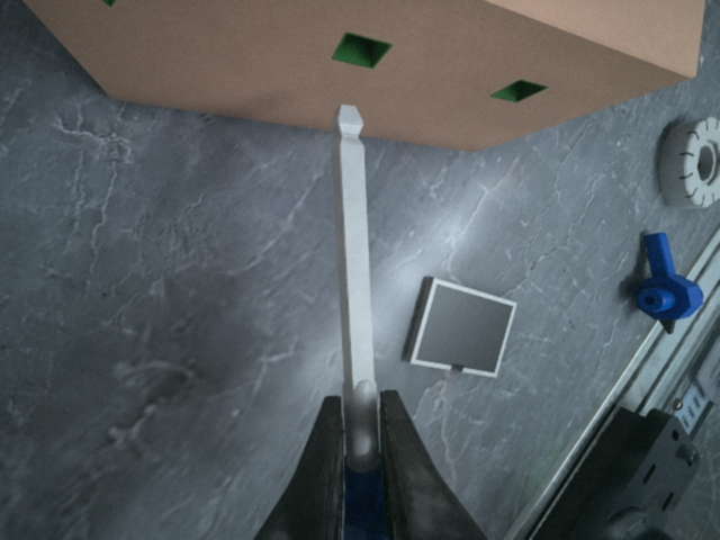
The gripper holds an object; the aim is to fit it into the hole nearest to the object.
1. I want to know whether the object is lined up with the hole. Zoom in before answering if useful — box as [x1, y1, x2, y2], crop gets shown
[190, 10, 480, 300]
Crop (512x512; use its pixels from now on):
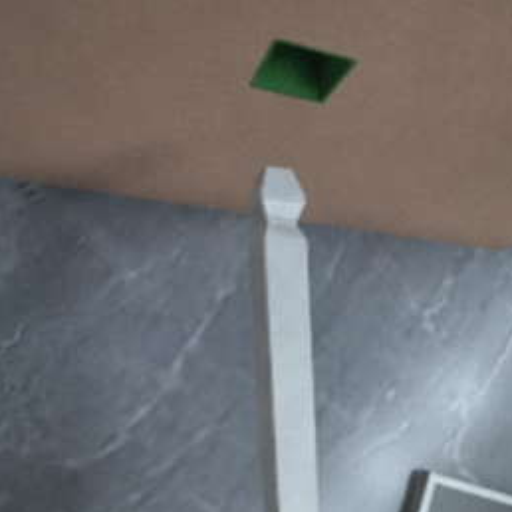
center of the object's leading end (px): [273, 172]
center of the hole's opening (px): [301, 74]
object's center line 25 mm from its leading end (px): [282, 339]
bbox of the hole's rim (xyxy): [252, 41, 353, 101]
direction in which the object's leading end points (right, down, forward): [-0.05, -0.99, -0.10]
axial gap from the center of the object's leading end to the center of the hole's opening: 1.15 cm
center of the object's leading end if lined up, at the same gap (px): [299, 159]
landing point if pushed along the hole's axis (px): [274, 91]
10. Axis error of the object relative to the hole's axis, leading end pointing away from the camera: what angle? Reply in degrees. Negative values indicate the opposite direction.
0
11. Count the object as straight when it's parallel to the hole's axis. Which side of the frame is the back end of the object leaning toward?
Right
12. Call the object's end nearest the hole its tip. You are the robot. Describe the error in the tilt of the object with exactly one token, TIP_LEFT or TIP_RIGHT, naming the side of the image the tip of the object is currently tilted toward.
TIP_LEFT
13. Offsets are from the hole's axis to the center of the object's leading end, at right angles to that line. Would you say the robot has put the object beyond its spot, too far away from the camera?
Yes
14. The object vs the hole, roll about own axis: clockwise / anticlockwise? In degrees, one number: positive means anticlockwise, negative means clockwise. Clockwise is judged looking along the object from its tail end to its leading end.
-1
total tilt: 4°
